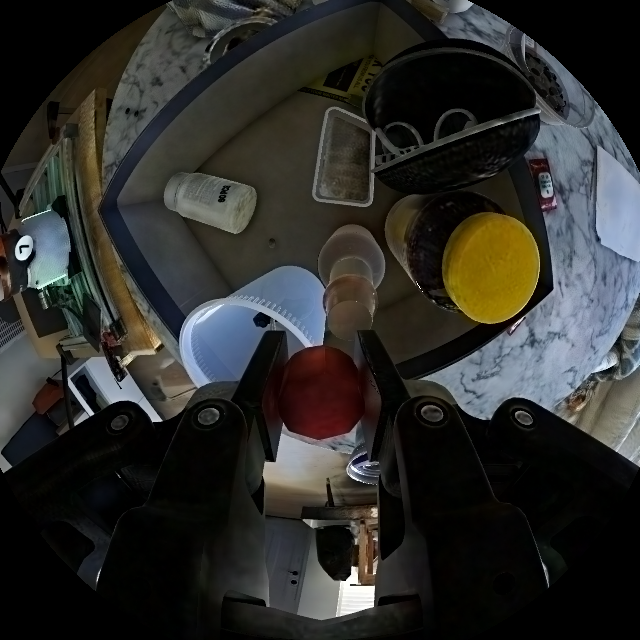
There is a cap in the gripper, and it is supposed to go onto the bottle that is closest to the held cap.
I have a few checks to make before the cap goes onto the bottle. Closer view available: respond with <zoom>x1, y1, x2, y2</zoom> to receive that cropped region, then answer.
<zoom>230, 270, 420, 460</zoom>
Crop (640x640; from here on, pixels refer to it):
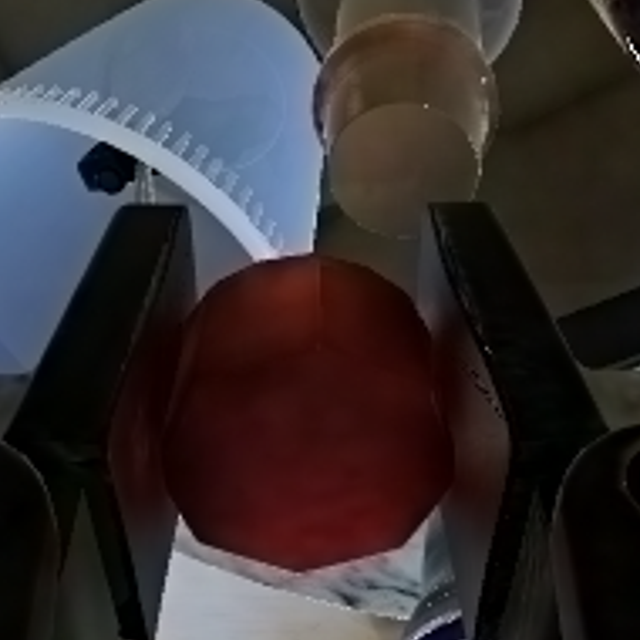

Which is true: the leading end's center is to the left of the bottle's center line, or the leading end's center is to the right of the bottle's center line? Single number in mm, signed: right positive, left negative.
-7

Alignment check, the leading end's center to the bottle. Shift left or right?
right

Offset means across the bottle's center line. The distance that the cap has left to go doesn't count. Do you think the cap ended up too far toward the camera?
No

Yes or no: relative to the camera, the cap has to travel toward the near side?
Yes

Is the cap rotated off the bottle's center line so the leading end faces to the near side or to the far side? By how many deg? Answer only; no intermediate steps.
far side, 6 degrees

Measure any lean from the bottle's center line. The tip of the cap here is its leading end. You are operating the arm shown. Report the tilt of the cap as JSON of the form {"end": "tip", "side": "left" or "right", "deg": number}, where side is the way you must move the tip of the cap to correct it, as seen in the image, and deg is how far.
{"end": "tip", "side": "right", "deg": 8}

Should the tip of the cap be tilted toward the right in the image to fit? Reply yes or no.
yes
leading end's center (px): (304, 369)
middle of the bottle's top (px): (403, 173)
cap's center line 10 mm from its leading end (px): (305, 439)
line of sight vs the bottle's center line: 27 degrees
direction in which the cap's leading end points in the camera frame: [-0.01, -0.37, 0.93]
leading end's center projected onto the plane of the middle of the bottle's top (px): (334, 217)
